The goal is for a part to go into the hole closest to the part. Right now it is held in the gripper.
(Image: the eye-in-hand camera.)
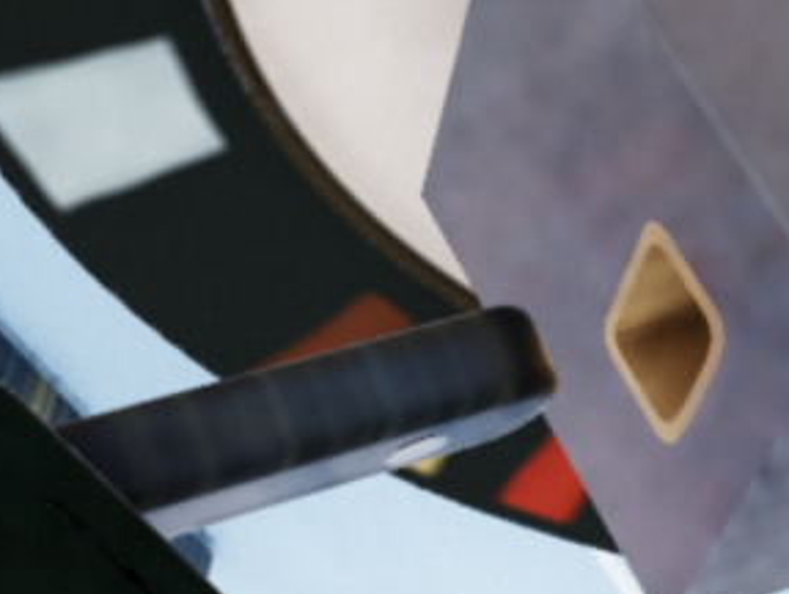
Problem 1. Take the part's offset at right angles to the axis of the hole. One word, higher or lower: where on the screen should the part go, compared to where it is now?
lower

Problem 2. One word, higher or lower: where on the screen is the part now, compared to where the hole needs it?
higher

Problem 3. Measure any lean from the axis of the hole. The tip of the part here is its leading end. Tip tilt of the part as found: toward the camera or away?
As found, the tip is tilted 3° away from the camera.

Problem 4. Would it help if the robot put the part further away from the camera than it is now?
No

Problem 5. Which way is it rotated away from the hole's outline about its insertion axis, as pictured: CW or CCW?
CW

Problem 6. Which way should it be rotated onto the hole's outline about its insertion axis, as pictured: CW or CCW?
CCW

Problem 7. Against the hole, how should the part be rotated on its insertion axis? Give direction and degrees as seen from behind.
Anticlockwise 13°
